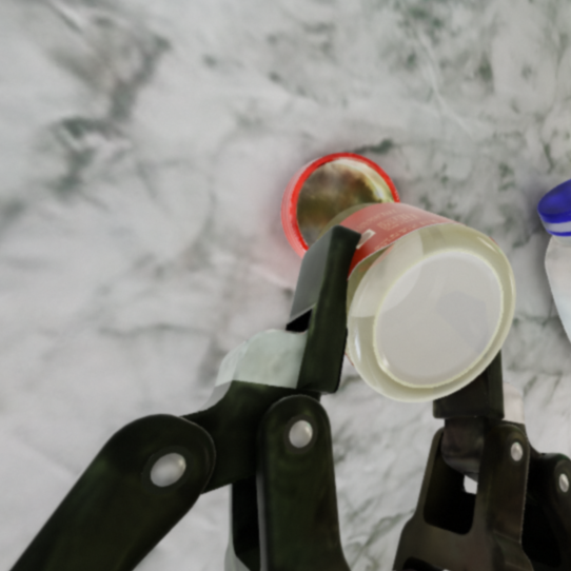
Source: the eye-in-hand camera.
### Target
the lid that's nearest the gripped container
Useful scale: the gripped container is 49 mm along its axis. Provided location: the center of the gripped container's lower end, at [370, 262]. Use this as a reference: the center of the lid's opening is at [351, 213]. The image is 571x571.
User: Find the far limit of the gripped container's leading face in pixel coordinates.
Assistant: [422, 263]
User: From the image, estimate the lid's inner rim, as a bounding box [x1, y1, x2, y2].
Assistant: [295, 157, 398, 269]
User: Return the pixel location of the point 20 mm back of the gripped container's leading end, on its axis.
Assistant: [394, 281]
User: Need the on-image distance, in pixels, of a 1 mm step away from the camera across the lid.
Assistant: 2.5
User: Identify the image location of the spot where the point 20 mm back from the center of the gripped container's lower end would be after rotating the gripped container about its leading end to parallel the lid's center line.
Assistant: [401, 267]
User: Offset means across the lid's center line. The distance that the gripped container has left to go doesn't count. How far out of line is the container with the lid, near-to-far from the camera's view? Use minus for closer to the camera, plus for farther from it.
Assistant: +1.5 mm
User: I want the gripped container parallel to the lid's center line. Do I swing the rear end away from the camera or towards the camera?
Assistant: Away
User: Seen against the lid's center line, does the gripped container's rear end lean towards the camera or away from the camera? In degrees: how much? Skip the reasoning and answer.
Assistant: 6 deg towards
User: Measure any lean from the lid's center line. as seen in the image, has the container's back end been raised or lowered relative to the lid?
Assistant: it's been lowered.
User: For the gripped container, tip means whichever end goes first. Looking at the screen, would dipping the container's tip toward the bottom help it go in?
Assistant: Yes
